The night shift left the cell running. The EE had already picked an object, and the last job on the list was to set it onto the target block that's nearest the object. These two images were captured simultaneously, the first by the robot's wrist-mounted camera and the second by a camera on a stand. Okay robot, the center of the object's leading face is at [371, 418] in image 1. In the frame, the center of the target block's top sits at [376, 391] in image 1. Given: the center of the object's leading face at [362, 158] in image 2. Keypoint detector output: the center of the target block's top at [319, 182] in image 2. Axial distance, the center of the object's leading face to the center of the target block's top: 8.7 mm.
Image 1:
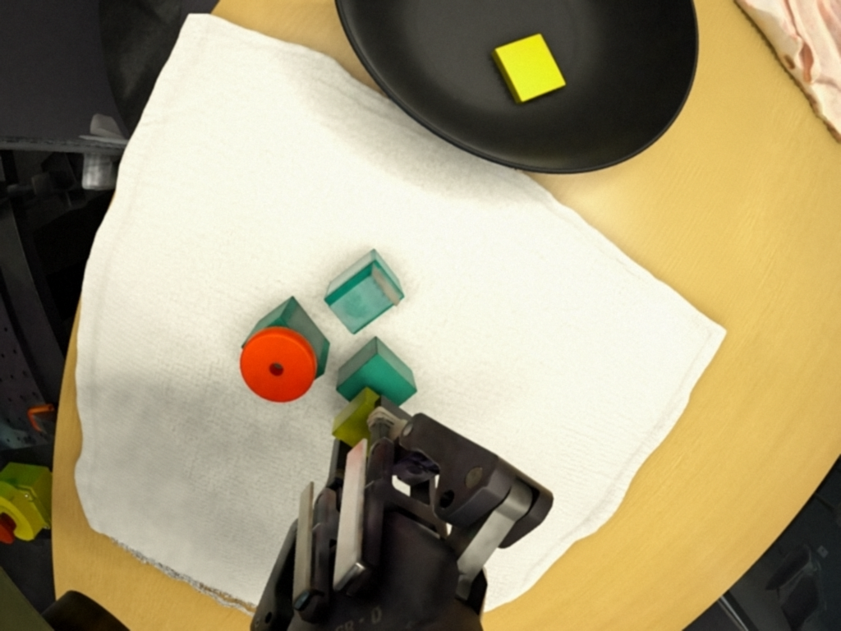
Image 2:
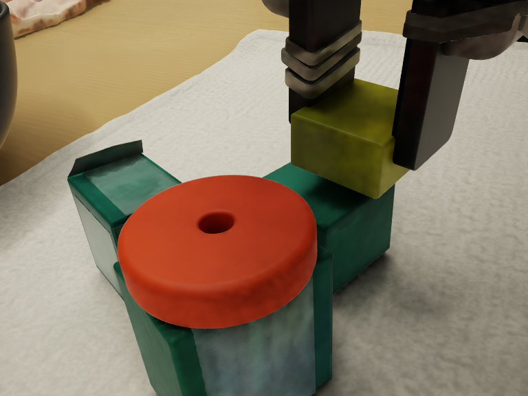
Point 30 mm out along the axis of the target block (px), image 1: [379, 422]
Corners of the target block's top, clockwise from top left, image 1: [334, 390], [377, 352], [418, 391], [376, 426]
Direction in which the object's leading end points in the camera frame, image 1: [-0.08, -0.35, 0.93]
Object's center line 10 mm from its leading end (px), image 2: [365, 124]
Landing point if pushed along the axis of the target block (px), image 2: [360, 185]
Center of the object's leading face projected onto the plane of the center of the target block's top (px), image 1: [371, 409]
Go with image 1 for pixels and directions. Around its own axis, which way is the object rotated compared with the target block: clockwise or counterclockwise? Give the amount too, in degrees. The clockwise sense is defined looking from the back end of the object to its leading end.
5° counterclockwise
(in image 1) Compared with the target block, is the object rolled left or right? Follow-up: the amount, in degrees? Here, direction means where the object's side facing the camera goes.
5° left
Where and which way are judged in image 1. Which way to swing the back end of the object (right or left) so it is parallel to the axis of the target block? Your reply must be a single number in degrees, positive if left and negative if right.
-3
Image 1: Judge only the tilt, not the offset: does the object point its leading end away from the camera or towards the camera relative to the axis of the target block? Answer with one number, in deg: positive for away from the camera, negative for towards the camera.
-2
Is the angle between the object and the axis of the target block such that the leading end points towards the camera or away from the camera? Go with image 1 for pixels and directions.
Towards
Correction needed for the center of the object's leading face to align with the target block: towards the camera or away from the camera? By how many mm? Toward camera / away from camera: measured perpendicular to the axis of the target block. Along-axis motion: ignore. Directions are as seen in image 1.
11.2 mm towards
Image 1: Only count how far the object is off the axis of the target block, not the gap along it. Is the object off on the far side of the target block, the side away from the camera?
Yes
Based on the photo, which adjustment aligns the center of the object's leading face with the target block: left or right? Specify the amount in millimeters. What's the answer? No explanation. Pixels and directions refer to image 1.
3.5 mm right
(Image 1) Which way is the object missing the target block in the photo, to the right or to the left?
It's missing it to the left.
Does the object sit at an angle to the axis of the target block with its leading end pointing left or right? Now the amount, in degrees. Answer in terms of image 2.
3° left
